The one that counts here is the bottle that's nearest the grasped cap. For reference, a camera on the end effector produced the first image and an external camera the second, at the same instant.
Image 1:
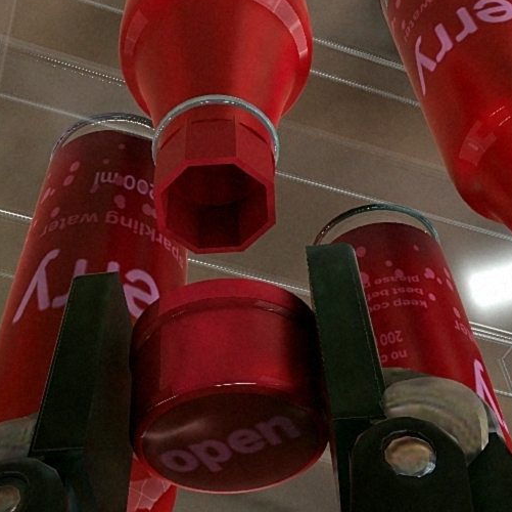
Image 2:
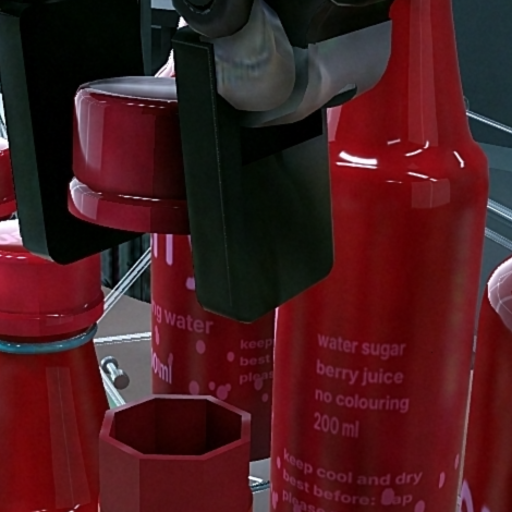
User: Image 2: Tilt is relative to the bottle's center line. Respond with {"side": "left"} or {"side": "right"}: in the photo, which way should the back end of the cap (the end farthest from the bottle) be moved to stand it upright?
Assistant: {"side": "left"}
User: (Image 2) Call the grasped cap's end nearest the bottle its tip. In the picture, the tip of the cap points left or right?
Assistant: left
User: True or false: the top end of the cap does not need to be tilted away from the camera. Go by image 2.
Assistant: True
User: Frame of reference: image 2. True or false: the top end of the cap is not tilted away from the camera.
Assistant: False
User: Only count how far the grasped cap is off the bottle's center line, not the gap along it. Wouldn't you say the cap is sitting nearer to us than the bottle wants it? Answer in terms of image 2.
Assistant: No
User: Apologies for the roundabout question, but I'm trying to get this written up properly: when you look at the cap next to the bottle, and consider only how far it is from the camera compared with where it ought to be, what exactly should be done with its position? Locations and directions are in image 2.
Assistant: Move it closer to the camera
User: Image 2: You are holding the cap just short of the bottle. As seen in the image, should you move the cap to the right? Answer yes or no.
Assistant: Yes
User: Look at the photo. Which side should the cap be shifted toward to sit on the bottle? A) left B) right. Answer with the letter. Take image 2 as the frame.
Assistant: B
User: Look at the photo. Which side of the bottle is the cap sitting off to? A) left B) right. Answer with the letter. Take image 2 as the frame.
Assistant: A
